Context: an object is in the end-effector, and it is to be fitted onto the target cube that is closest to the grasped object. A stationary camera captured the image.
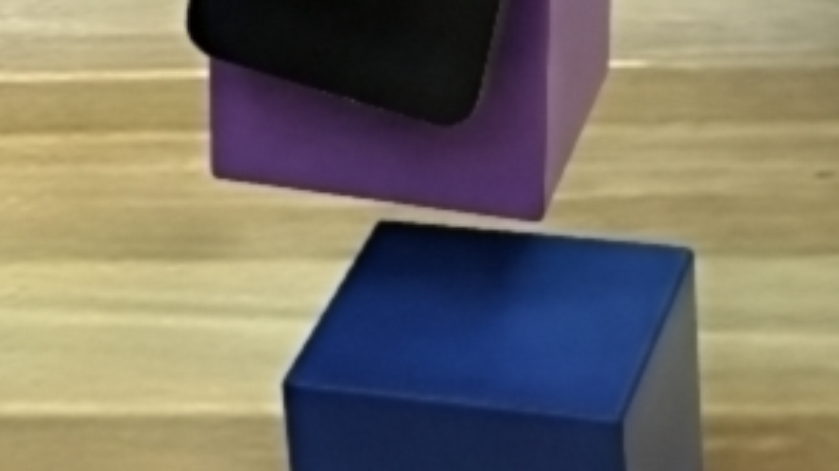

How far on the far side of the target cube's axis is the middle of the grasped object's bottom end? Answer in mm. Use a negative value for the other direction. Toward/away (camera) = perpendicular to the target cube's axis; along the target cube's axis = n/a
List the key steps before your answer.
Bottom at (414, 126), target cube at (491, 310)
Gap along the axis ≈ 9.9 mm
Pushed straight on, it lands at (423, 238)
Its miss has a component of 76.5 px to the far side
Scale that way ≈ 6.44 px/mm
Offset = 76.5 / 6.44 = 11.9 mm
=> 11.9
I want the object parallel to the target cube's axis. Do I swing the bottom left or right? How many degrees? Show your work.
Bottom at (414, 126)
10 mm back along its center line: (415, 9)
If it were straight, that would be at (405, 9)
The difference has a component of 9.8 px right
At about 13.16 px/mm, that's 9.8 / 13.16 = 0.7 mm
Its top leans asin(0.7 / 10) = 4° that way, so its bottom points left
=> Right, 4°
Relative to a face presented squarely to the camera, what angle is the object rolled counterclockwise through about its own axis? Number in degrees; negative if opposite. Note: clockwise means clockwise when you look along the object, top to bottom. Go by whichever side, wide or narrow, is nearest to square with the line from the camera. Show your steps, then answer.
Across its bottom, its midline runs from (256, 105) to (577, 147)
Square to the camera, that would run from (249, 123) to (581, 128)
So it's rolled about 14° clockwise
=> -14
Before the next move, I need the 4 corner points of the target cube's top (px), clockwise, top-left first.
(376, 214), (698, 243), (621, 419), (275, 381)
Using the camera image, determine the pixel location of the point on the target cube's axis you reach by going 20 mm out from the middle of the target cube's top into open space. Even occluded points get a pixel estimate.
(475, 72)
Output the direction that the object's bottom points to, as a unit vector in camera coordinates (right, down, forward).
[0.04, 0.91, 0.40]
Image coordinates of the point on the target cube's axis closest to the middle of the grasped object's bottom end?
(484, 194)
